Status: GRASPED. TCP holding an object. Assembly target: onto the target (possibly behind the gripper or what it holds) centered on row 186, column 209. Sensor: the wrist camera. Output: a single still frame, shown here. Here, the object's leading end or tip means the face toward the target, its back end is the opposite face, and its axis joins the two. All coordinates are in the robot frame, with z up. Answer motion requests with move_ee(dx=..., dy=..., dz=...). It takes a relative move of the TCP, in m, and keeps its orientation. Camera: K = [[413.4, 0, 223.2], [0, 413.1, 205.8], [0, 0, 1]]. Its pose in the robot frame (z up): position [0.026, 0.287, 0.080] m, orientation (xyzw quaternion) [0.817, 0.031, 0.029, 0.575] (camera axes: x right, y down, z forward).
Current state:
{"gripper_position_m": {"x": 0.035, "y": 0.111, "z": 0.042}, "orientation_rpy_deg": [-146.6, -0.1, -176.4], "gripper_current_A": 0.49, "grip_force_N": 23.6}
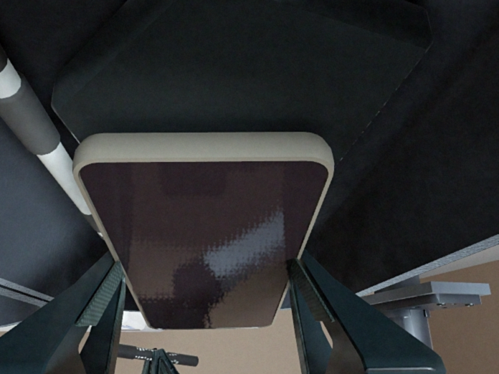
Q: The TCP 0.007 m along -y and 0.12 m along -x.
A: move_ee(dx=-0.120, dy=-0.007, dz=0.000)
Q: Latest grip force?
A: 23.6 N
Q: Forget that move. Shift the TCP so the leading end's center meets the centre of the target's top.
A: move_ee(dx=-0.001, dy=0.027, dz=-0.021)
